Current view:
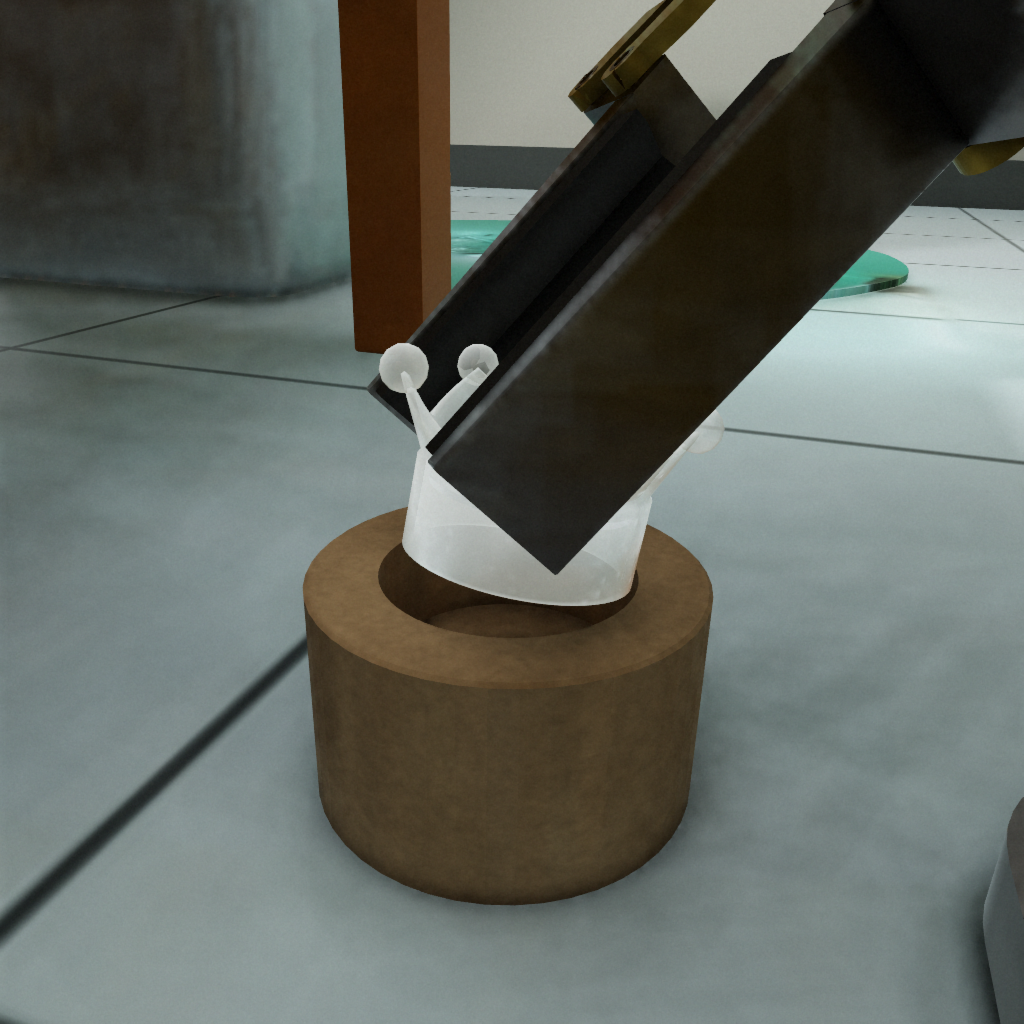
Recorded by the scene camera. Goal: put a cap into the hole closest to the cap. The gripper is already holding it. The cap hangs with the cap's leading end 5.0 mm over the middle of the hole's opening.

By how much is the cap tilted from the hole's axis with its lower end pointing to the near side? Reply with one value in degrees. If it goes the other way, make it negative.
8
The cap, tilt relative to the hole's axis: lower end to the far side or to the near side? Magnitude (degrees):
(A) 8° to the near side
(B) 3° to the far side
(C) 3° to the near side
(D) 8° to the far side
A
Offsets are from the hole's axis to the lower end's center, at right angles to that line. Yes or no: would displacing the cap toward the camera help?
No
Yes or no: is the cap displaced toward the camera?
Yes
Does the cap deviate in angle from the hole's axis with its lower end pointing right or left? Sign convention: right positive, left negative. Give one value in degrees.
-10
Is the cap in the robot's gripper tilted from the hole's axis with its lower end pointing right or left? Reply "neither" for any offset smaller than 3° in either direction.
Left
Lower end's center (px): [517, 560]
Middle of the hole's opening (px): [508, 570]
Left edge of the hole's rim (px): [379, 567]
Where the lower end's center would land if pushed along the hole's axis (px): [516, 587]
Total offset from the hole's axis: 6 mm
